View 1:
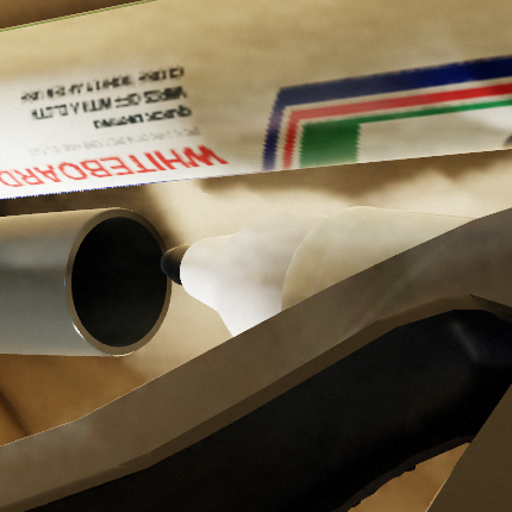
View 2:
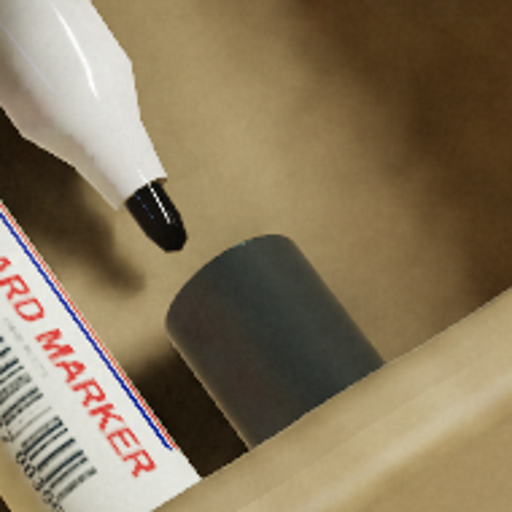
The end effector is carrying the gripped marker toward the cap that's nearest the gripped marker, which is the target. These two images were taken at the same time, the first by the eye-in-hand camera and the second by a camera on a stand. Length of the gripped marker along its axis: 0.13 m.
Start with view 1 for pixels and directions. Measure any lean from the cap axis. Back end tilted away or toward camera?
toward
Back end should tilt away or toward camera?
away
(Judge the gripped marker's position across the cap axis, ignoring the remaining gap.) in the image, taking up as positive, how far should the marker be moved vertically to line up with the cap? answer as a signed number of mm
-1.8 mm
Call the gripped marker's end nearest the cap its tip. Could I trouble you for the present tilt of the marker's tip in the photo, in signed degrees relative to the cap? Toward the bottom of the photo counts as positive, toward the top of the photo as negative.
-7°
